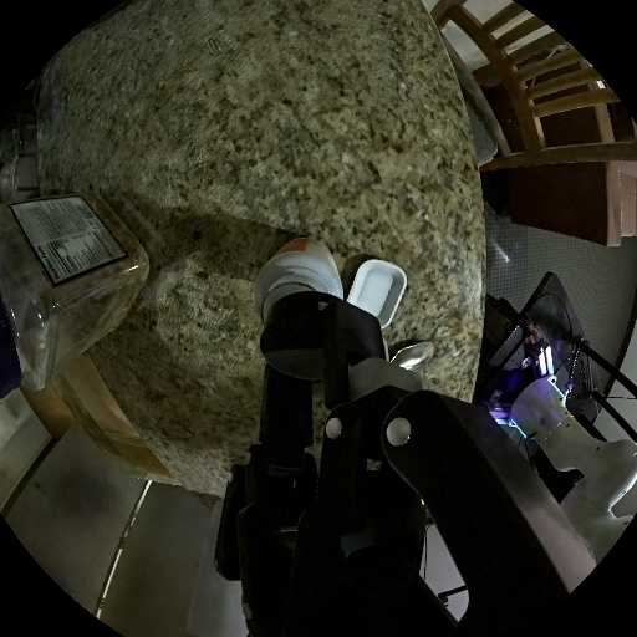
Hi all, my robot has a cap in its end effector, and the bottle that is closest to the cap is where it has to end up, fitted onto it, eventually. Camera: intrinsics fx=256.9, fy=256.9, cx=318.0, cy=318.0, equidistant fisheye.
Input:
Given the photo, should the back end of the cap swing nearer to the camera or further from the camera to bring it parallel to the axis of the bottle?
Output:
nearer
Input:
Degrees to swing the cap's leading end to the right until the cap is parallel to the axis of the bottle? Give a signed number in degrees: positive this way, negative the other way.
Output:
0
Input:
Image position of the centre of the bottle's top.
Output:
(294, 314)
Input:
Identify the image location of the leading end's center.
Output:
(312, 327)
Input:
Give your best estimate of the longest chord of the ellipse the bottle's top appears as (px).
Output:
68
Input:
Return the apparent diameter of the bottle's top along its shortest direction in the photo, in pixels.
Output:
62
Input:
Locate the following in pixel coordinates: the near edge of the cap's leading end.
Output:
(319, 290)
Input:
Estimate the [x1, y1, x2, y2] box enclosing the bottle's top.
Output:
[260, 282, 327, 343]
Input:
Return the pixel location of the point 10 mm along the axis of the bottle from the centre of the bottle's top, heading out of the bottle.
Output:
(292, 323)
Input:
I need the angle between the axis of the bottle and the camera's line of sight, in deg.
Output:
23
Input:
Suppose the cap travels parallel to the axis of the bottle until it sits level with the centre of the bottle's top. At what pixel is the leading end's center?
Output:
(313, 316)
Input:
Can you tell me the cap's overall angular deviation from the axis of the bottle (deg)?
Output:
22
